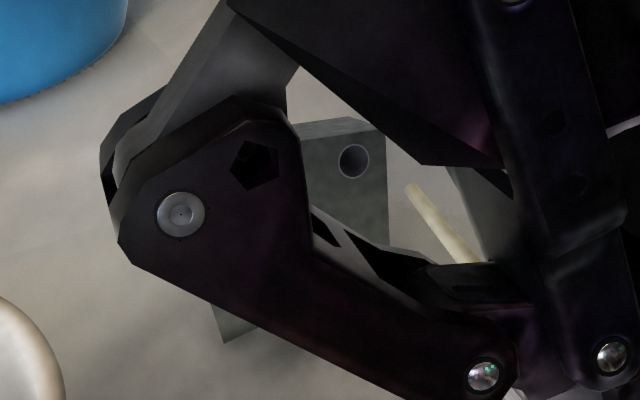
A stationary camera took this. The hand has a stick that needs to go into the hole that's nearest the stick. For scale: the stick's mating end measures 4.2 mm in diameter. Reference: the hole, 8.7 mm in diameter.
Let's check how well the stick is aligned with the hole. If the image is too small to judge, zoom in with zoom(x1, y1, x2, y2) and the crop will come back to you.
zoom(300, 100, 460, 260)
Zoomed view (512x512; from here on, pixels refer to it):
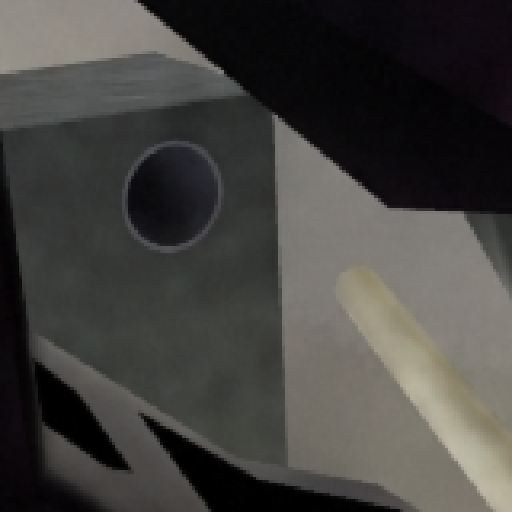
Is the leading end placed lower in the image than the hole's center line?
yes
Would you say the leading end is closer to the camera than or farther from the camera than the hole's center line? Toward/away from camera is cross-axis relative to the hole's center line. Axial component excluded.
farther
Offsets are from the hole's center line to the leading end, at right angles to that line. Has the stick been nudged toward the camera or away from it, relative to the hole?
Away from it
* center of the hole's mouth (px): [172, 196]
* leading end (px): [352, 281]
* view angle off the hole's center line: 30°
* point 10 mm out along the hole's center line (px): [228, 217]
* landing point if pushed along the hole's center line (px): [178, 213]
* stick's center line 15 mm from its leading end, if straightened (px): [455, 321]
